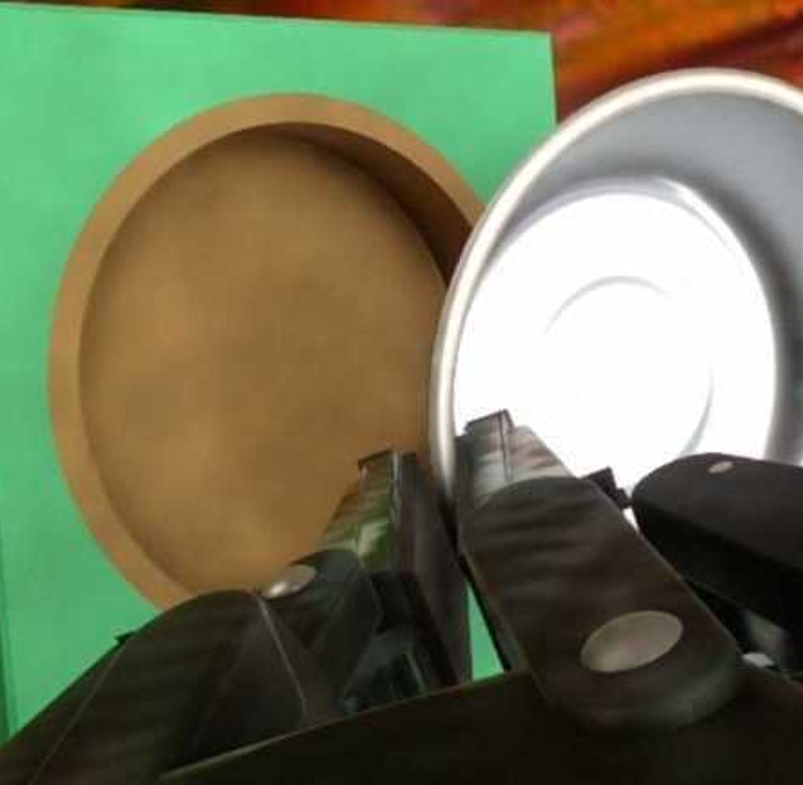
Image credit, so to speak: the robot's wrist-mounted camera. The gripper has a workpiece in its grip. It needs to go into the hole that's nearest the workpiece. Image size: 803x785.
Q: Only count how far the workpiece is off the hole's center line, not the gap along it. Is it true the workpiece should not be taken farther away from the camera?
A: Yes

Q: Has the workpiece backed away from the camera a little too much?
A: Yes

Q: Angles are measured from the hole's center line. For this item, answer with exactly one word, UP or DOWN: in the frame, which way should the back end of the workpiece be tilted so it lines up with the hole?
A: UP

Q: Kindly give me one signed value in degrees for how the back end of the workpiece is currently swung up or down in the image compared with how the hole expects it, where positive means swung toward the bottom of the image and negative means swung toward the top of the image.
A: +6°

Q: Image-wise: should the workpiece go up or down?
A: Up

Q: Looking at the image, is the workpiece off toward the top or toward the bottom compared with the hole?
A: It's off toward the bottom of the image.

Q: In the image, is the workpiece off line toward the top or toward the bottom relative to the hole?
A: Toward the bottom

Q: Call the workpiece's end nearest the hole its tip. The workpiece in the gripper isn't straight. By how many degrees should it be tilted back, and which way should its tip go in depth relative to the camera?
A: 8°, tip toward the camera

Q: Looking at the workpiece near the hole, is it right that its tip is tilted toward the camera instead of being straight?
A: No

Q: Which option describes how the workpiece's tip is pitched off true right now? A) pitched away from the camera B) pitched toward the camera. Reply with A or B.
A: A
